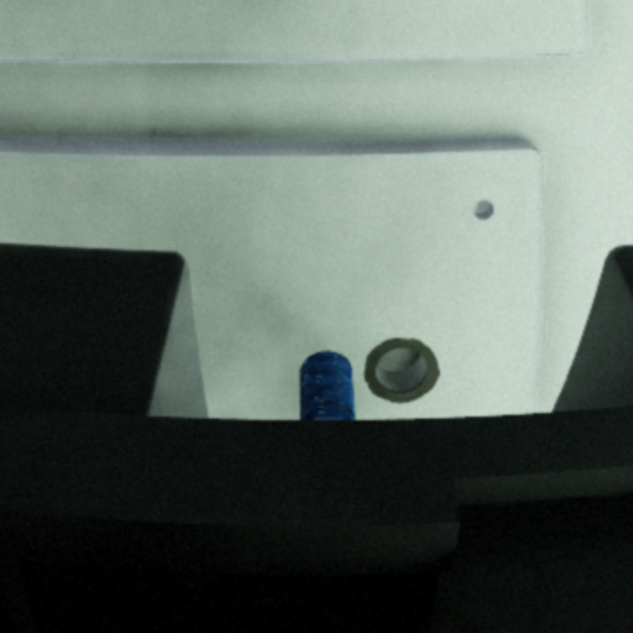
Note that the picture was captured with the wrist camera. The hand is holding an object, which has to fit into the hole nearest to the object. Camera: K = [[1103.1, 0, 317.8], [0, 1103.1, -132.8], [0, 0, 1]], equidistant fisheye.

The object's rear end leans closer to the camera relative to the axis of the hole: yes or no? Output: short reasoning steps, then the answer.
If it were straight, the object would be seen about 23° from end-on
It's seen about 36° from end-on
Its rear end leans 36 - 23 = 13° farther from the camera, so its leading end points closer to the camera
Answer: No
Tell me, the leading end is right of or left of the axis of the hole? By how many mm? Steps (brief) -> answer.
Leading end at x=325, y=369, hole at x=401, y=370
Gap along the axis ≈ 13.6 mm
Pushed straight in, it lands at x=324, y=338
Its miss has a component of 72.0 px left
Scale that way ≈ 5.87 px/mm
Offset = 72.0 / 5.87 = 12.3 mm
Answer: Left, 12.3 mm
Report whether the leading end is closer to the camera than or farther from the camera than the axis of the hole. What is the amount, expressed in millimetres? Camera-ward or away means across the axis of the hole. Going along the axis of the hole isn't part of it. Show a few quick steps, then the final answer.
Leading end at x=325, y=369, hole at x=401, y=370
Gap along the axis ≈ 13.6 mm
Pushed straight in, it lands at x=324, y=338
Its miss has a component of 42.6 px closer to the camera
Scale that way ≈ 5.24 px/mm
Offset = 42.6 / 5.24 = 8.1 mm
Answer: Closer, 8.1 mm
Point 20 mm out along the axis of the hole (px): x=412, y=419
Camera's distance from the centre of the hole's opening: 19.6 cm
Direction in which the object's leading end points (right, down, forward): [0.00, -0.18, 0.98]
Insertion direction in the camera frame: [-0.01, 0.05, 1.00]
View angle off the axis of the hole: 24 deg
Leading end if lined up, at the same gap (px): x=408, y=403
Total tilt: 13 deg
